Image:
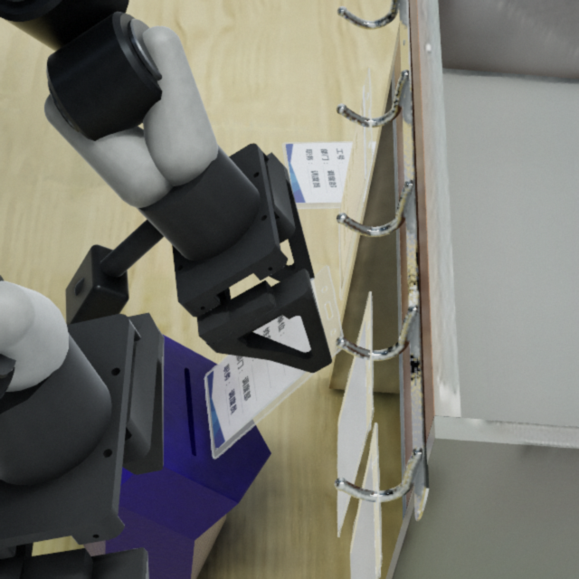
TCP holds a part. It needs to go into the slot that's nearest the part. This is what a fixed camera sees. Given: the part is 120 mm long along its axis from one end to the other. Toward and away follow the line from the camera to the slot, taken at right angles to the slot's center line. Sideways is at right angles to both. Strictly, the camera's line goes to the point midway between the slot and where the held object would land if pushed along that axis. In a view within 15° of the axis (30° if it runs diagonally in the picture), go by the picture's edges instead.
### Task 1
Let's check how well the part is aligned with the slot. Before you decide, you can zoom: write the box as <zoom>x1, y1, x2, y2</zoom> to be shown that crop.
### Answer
<zoom>70, 239, 410, 579</zoom>
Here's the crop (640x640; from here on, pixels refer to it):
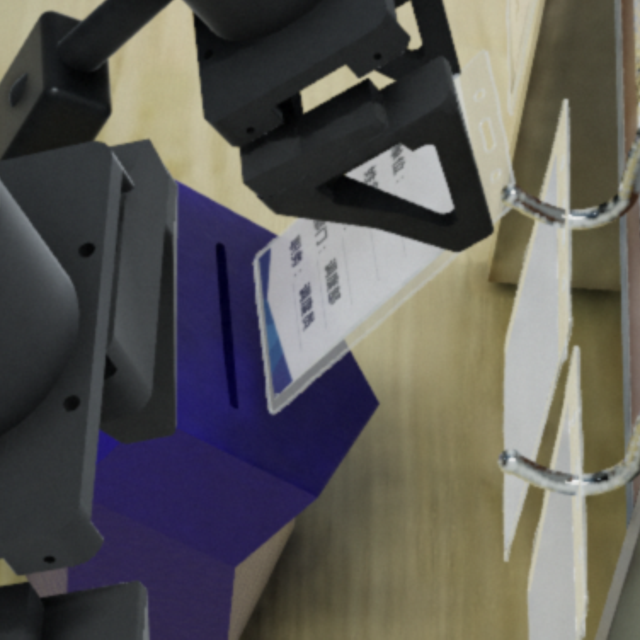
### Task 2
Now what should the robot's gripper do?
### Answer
Move the part 11 mm toward the top of the picture and 13 mm to the far side. Then push it straight in.
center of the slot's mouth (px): [226, 322]
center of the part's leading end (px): [260, 336]
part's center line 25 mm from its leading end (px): [308, 293]
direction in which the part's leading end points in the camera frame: [-0.67, 0.60, 0.43]
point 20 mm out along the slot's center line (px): [263, 288]
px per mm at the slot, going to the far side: 1.6
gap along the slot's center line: 14 mm
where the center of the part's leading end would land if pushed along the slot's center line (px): [233, 360]
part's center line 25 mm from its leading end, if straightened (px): [307, 293]
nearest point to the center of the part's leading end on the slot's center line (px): [252, 298]
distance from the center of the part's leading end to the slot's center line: 17 mm
